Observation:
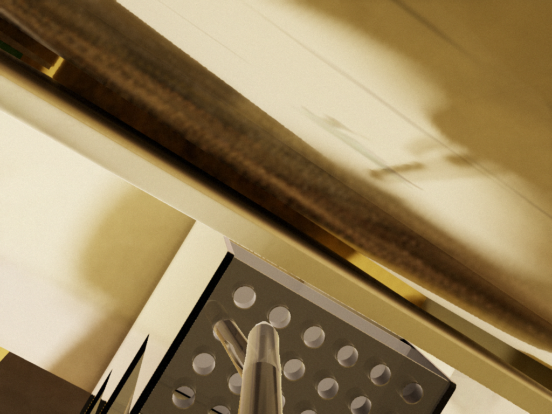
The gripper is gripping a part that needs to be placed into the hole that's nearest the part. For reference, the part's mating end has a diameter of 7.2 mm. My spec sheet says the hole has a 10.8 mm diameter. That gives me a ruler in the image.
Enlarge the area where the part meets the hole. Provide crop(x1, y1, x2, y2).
crop(190, 240, 320, 370)
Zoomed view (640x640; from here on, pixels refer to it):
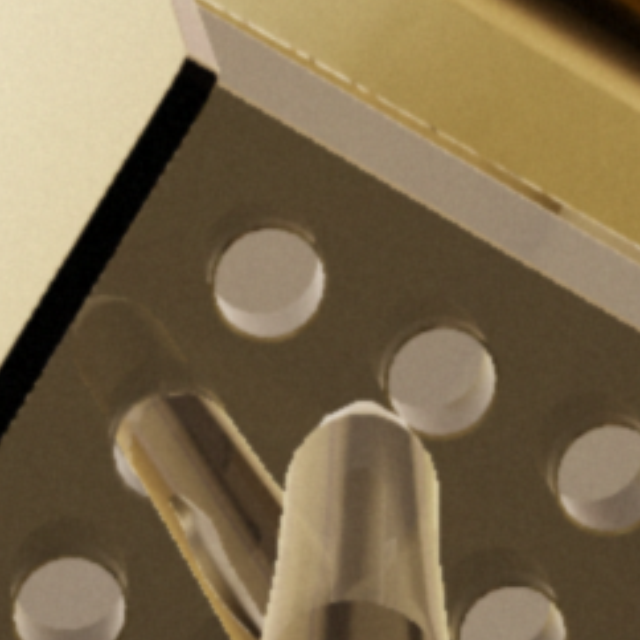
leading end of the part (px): [364, 422]
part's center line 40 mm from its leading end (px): [357, 602]
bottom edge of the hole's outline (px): [269, 338]
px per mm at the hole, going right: 10.0
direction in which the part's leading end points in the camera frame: [-0.01, -0.07, 1.00]
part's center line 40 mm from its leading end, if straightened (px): [446, 610]
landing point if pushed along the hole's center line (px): [274, 216]
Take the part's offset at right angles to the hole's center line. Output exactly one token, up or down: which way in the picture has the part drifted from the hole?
up
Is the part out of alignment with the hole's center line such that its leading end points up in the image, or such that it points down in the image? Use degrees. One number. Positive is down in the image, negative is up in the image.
1
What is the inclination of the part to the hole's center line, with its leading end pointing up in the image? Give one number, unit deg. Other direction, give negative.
-1
